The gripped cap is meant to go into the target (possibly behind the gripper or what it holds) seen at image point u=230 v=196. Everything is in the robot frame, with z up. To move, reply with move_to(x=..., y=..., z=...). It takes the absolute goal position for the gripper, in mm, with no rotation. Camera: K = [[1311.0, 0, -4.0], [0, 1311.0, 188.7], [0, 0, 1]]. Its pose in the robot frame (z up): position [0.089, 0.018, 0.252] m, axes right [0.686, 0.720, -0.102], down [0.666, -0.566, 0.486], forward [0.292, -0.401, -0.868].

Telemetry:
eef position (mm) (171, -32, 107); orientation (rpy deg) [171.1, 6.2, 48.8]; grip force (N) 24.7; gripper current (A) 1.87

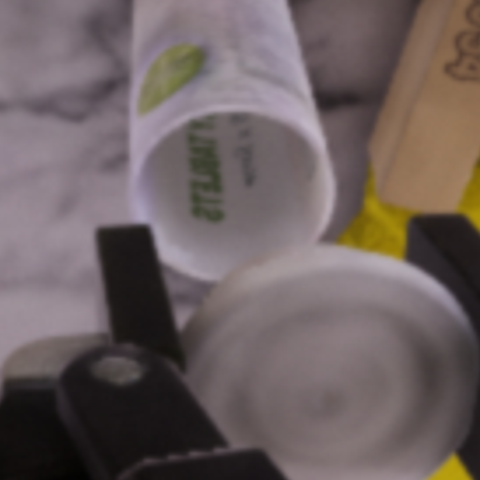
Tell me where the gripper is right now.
(171, -32, 107)

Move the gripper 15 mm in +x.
move_to(x=186, y=-32, z=107)
